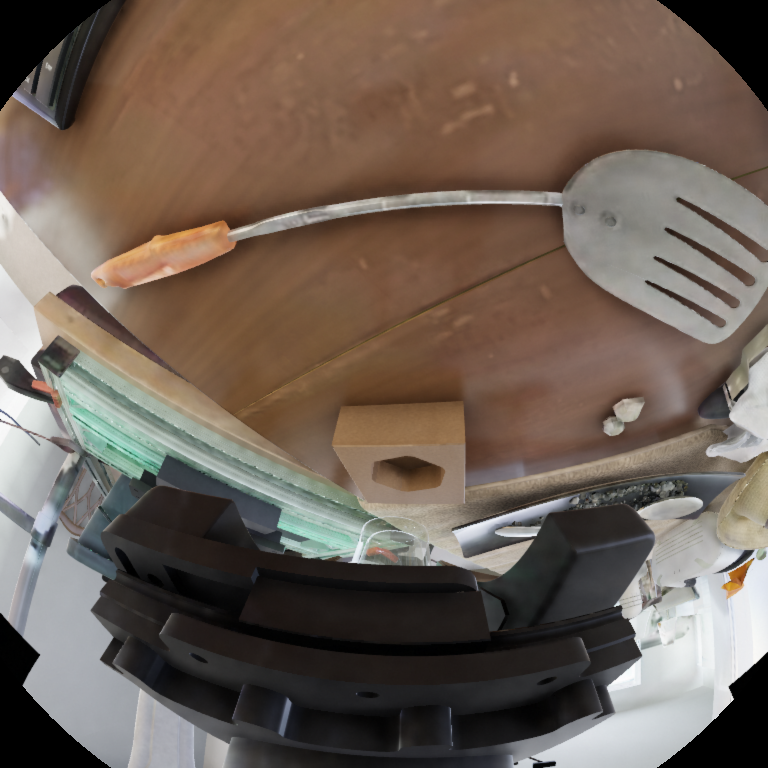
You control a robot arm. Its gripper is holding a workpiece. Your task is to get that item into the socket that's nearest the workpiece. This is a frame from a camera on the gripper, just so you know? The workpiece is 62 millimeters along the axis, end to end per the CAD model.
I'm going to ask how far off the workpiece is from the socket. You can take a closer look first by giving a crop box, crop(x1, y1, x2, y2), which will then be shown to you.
crop(340, 420, 490, 570)
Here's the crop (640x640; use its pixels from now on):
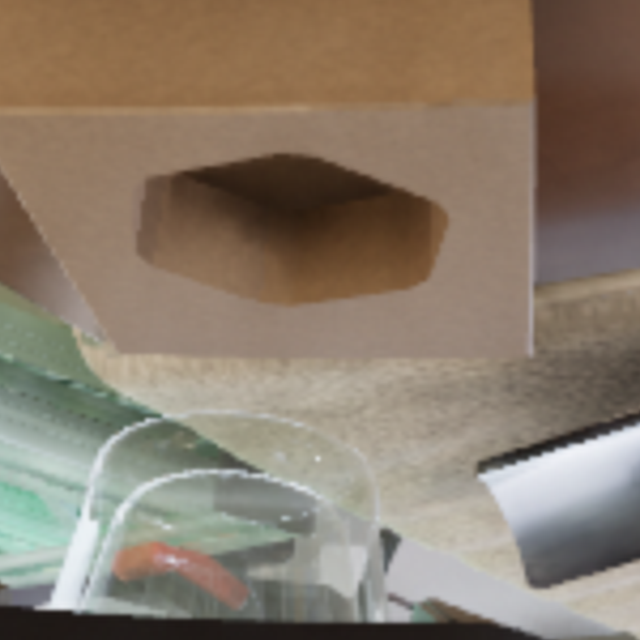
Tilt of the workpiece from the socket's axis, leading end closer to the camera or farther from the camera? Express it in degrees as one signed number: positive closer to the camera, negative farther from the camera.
-10
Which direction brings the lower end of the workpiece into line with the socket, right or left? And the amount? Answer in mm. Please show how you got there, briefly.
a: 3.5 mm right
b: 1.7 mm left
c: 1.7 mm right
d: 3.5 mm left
Leading end at (236, 473), socket at (286, 237)
Gap along the axis ≈ 32.8 mm
Pushed straight in, it lands at (259, 249)
Its miss has a component of 25.8 px left
Scale that way ≈ 7.29 px/mm
Offset = 25.8 / 7.29 = 3.5 mm
Final answer: a
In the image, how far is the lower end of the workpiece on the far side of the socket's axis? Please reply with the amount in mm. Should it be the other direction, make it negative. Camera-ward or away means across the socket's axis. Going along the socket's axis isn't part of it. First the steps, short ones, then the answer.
Leading end at (236, 473), socket at (286, 237)
Gap along the axis ≈ 32.8 mm
Pushed straight in, it lands at (259, 249)
Its miss has a component of 14.2 px farther from the camera
Scale that way ≈ 3.19 px/mm
Offset = 14.2 / 3.19 = 4.5 mm
Final answer: 4.5
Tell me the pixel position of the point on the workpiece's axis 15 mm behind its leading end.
(225, 578)
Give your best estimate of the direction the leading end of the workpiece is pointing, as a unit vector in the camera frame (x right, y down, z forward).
[0.11, -0.60, 0.80]
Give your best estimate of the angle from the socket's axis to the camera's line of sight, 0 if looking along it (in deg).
63°
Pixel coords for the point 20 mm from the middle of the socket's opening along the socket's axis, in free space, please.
(274, 373)
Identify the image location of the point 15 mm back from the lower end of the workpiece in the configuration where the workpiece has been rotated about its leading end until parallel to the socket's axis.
(224, 584)
